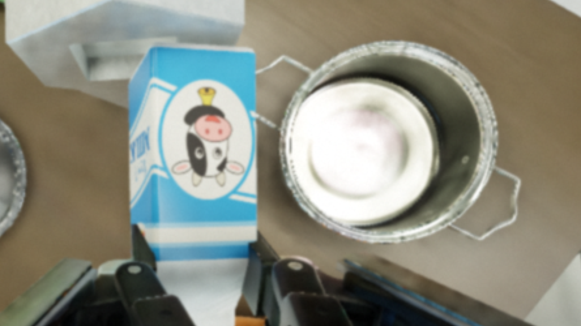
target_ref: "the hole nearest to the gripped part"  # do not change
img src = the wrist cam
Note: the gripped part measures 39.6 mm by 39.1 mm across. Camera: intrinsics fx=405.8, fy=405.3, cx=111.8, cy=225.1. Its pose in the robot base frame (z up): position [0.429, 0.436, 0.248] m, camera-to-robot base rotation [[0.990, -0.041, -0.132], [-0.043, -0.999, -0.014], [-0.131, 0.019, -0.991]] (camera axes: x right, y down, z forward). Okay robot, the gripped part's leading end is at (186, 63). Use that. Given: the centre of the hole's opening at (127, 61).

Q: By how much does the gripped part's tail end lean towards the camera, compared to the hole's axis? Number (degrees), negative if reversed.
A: 1
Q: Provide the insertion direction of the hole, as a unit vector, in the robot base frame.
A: [0.03, 1.00, 0.00]
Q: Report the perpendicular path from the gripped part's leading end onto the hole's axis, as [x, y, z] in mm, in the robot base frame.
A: [-23.7, 0.6, -1.0]
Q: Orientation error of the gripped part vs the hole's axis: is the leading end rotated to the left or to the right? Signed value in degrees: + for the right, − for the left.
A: 0
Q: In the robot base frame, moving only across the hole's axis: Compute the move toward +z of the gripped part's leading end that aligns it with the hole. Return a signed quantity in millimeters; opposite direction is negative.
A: -1.0
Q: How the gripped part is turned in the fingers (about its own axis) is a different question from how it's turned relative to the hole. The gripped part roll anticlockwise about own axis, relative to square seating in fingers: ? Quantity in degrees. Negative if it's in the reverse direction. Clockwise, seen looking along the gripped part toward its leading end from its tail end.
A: -11
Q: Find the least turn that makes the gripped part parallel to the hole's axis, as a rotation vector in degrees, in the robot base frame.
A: [1, 0, 0]
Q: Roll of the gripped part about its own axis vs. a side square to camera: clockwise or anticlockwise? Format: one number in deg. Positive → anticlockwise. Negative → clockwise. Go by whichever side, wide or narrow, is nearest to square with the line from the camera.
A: -20
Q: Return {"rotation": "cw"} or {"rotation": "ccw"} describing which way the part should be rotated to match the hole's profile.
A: {"rotation": "ccw"}
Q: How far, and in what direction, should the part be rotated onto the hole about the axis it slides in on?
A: 17 degrees counterclockwise
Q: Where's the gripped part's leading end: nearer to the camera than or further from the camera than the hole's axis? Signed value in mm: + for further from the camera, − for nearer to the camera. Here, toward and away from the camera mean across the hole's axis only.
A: -1.5
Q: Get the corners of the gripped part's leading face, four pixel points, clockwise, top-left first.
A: (151, 38), (256, 45), (213, 82), (128, 78)
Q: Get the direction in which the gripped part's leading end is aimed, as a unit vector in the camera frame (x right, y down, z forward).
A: [-0.01, -1.00, 0.00]
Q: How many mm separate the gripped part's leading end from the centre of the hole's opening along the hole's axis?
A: 2.8 mm
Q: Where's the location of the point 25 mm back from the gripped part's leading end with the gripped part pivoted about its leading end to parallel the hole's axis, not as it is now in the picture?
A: (187, 127)
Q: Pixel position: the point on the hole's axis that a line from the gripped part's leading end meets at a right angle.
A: (127, 68)
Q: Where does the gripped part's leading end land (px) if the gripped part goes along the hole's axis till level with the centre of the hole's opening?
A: (186, 56)
